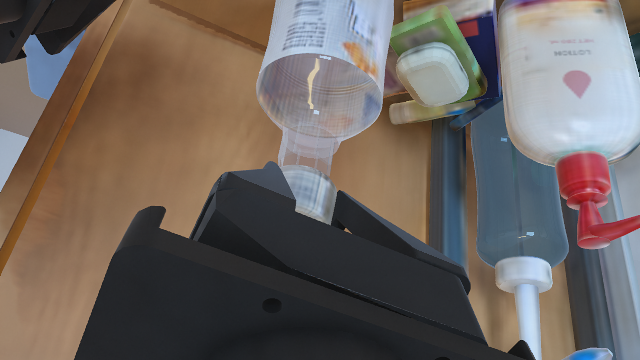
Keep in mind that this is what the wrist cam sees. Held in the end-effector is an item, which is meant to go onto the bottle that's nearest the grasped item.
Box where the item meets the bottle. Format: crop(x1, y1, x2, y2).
crop(240, 140, 350, 250)
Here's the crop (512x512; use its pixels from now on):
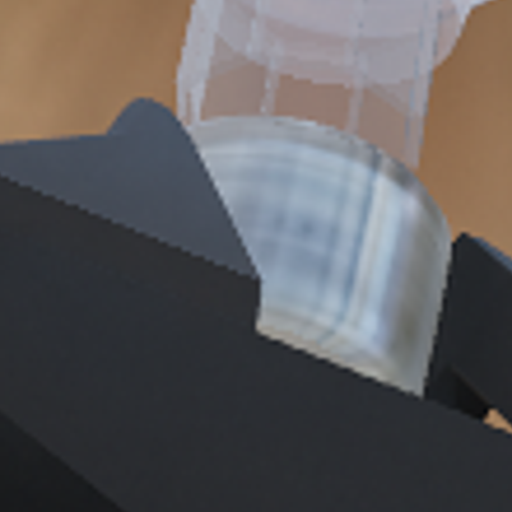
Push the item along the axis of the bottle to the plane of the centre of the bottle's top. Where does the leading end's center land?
(307, 122)
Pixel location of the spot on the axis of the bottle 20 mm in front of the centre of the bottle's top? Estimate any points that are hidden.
(262, 319)
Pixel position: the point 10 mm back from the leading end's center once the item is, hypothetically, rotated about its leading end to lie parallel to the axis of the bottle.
(273, 303)
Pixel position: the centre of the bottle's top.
(298, 125)
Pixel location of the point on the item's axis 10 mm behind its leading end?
(270, 297)
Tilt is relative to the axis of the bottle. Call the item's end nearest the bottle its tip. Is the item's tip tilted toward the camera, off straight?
No.
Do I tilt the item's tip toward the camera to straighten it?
Yes.
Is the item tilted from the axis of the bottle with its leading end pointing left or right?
right
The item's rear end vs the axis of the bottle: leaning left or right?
left
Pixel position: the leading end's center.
(291, 204)
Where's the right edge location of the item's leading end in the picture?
(440, 236)
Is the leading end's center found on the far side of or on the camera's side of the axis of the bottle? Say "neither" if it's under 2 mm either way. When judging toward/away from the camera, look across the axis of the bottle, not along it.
neither
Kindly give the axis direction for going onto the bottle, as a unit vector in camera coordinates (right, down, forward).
[0.14, -0.85, 0.50]
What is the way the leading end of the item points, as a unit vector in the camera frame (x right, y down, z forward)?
[0.16, -0.80, 0.58]
